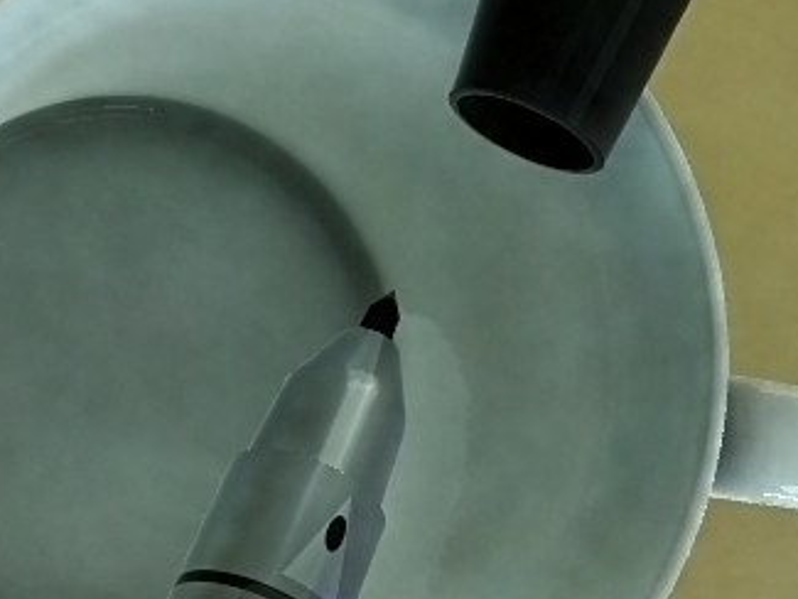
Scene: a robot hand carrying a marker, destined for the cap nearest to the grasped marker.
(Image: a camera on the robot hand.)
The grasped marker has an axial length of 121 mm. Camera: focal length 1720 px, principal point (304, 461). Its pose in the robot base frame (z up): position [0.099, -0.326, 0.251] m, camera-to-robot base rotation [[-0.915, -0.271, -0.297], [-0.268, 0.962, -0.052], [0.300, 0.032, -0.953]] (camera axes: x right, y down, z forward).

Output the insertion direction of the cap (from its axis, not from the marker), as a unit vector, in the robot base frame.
[-0.19, -0.98, 0.01]

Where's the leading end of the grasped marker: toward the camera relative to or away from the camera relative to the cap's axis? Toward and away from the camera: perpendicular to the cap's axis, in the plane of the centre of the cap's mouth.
away

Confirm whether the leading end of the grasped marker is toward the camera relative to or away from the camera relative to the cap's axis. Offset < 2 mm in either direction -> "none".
away

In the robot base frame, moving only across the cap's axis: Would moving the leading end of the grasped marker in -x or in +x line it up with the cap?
-x

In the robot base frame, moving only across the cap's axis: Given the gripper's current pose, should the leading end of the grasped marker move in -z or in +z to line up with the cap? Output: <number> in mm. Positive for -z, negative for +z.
-5

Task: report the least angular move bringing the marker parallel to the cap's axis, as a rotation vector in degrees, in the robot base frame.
[-21, 4, 3]

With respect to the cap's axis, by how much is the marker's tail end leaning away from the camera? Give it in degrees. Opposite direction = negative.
-22

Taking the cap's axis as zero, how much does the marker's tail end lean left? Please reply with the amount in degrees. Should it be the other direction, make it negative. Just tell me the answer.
-3

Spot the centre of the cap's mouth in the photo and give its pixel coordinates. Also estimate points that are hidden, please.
(525, 132)

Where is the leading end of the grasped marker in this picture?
(394, 289)

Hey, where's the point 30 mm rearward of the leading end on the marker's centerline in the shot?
(282, 553)

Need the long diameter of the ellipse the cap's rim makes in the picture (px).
147 px

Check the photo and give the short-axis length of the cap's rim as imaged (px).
47 px

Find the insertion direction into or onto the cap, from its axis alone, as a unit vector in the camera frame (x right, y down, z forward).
[0.44, -0.89, 0.10]

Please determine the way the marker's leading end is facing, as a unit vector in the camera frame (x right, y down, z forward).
[0.35, -0.82, 0.46]

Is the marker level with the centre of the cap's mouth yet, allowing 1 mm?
no

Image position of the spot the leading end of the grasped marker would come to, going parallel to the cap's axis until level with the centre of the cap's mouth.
(478, 122)
